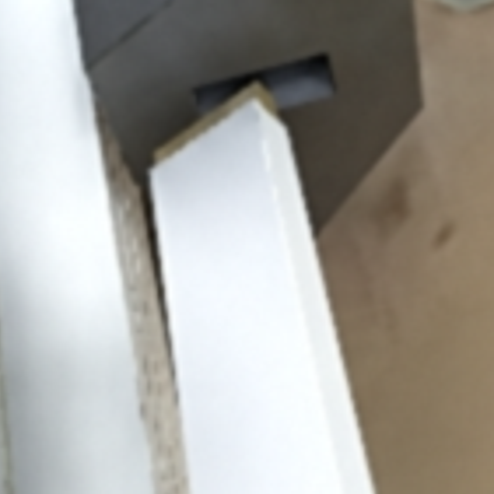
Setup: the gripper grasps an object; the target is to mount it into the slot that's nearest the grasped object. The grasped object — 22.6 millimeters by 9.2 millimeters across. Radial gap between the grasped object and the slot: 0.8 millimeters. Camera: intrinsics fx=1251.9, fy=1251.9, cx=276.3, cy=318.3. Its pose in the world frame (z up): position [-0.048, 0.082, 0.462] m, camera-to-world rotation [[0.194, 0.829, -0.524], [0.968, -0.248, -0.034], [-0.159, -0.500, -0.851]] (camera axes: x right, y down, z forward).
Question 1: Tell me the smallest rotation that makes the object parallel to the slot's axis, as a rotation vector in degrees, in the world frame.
[0, 9, 1]

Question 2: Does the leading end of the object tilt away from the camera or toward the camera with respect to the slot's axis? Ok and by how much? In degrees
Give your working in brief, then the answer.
If it were straight, the object would be seen about 49° from end-on
It's seen about 40° from end-on
Its tail end leans 49 - 40 = 9° toward the camera, so its leading end points away from the camera
Answer: away, 9°

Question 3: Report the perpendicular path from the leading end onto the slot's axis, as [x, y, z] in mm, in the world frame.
[0.0, 9.9, 1.0]

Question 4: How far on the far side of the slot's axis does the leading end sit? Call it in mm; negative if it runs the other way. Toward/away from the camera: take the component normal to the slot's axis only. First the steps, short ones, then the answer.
Leading end at [212, 124], slot at [263, 91]
Gap along the axis ≈ 3.4 mm
Pushed straight in, it lands at [209, 109]
Its miss has a component of 4.9 px away from the camera
Scale that way ≈ 3.91 px/mm
Offset = 4.9 / 3.91 = 1.3 mm
Answer: 1.3

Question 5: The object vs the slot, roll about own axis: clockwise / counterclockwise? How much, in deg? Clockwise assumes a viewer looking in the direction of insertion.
counterclockwise, 26°

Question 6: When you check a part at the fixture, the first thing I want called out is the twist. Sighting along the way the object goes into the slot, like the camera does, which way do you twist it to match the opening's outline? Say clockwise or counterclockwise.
clockwise

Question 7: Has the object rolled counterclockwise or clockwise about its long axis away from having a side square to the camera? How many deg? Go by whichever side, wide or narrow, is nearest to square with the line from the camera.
counterclockwise, 31°

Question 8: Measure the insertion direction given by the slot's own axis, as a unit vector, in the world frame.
[-1.00, 0.00, 0.00]

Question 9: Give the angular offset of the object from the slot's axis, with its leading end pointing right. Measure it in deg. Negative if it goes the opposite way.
1

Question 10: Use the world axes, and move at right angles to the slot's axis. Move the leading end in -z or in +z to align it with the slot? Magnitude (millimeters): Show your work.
Move right ≈ 9.9 mm, along [0.00, 1.00, -0.03]
Move away from the camera ≈ -1.3 mm, along [0.00, -0.03, -1.00]
z: 9.9 × -0.03 + -1.3 × -1.0 = 1.0 mm
Answer: +z, 1.0 mm
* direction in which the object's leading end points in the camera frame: [-0.15, -0.74, 0.65]
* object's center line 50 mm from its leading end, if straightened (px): [268, 373]
